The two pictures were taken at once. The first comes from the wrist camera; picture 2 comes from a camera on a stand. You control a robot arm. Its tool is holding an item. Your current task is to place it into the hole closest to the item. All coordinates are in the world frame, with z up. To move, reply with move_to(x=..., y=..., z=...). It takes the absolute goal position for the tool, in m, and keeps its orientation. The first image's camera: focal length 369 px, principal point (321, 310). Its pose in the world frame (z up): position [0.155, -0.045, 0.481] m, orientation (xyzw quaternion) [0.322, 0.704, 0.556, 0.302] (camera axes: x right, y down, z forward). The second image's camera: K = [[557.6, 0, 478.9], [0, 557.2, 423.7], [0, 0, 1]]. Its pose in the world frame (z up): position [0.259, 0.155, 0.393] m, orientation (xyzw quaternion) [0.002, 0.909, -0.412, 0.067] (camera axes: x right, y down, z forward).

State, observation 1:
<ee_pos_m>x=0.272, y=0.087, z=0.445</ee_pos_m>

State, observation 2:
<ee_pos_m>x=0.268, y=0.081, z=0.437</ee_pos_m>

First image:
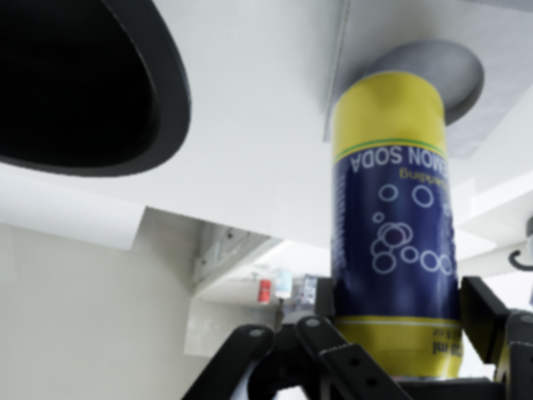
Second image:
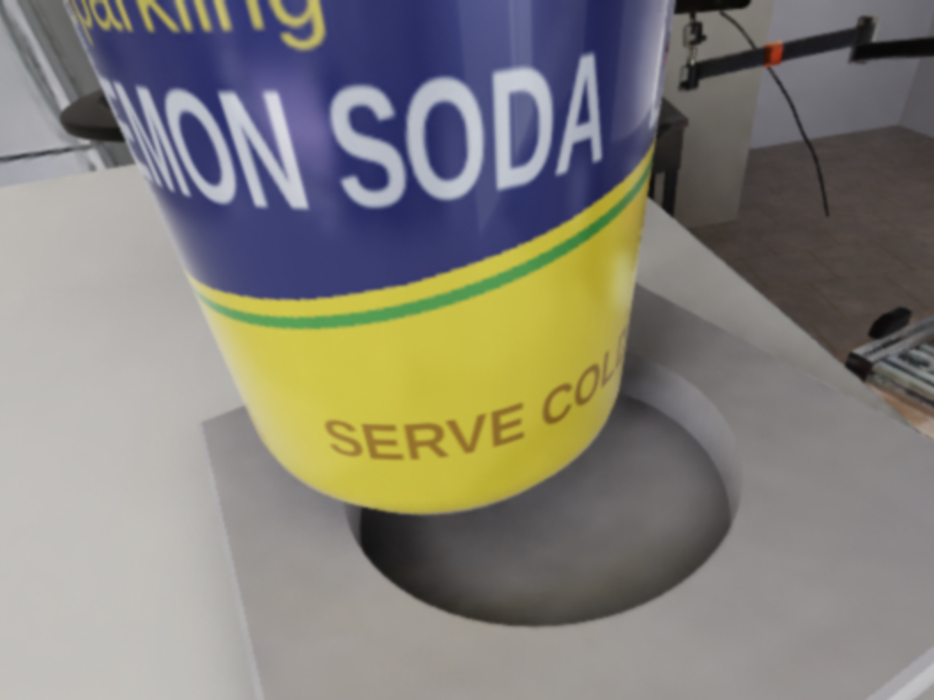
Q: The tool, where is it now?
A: x=0.268, y=0.081, z=0.437

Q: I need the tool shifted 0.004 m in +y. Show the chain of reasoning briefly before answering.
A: Now at x=0.268, y=0.081, z=0.437
Move by x=0.000, y=0.004, z=0.000
x: 0.268 + 0.000 = 0.268
y: 0.081 + 0.004 = 0.085
z: 0.437 + 0.000 = 0.437
=> move_to(x=0.268, y=0.085, z=0.437)

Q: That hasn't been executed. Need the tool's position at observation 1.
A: x=0.272, y=0.087, z=0.445
